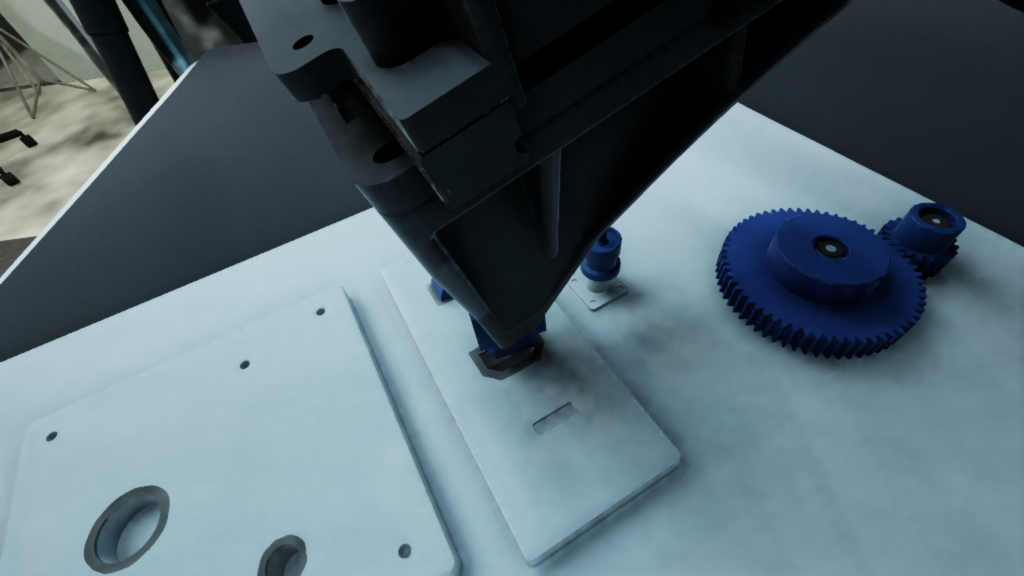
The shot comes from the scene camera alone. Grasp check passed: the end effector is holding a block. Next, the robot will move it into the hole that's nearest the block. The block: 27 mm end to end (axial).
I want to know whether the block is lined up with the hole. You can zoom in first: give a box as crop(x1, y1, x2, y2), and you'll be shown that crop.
crop(460, 290, 570, 400)
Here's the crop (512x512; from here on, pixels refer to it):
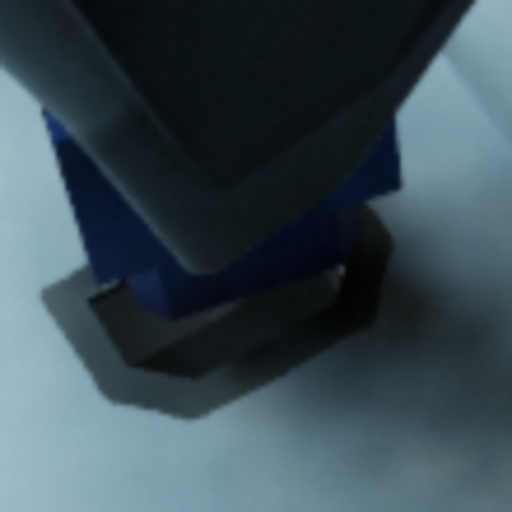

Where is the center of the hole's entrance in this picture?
[231, 289]

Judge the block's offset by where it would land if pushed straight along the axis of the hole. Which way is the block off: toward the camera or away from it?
Away from the camera, 1 mm.

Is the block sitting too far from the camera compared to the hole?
Yes

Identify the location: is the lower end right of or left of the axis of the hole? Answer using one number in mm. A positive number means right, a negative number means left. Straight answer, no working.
1

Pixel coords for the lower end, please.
[242, 247]

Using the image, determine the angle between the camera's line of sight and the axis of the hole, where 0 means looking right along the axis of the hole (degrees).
31

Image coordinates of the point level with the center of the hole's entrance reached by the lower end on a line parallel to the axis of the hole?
[246, 269]

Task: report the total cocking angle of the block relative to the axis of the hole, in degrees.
1
